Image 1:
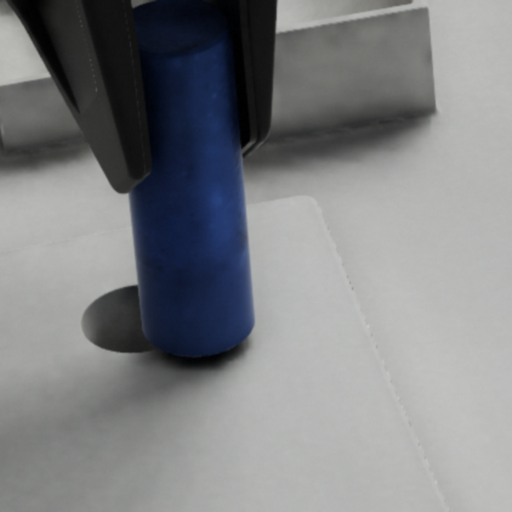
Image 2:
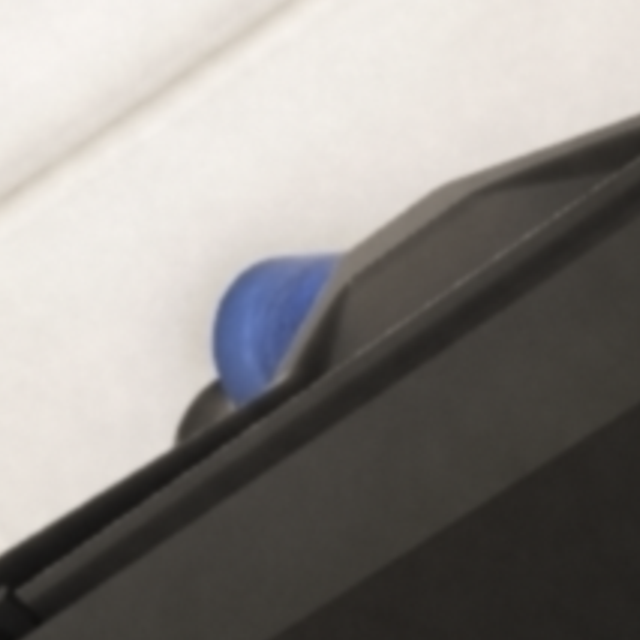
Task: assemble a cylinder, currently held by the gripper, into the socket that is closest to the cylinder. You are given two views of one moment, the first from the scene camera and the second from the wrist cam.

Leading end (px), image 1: (199, 326)
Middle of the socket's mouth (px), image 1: (138, 317)
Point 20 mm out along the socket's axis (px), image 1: (122, 200)
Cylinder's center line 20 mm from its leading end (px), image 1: (187, 208)
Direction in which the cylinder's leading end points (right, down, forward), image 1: [0.08, 0.80, 0.60]
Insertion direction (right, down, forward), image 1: [0.10, 0.80, 0.59]
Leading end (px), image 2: (284, 343)
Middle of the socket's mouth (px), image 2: (256, 457)
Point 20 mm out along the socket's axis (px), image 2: (357, 473)
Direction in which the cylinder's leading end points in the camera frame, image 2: [-0.42, 0.01, 0.91]
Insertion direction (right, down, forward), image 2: [-0.43, -0.02, 0.90]
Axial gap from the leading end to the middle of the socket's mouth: 1.8 mm
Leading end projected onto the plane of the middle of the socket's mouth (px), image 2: (275, 342)
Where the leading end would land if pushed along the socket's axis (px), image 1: (200, 337)
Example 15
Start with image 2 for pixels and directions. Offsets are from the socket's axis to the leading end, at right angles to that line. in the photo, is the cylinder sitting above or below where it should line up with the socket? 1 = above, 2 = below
1
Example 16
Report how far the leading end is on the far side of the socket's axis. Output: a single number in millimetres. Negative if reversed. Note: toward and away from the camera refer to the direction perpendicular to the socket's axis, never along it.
0.8
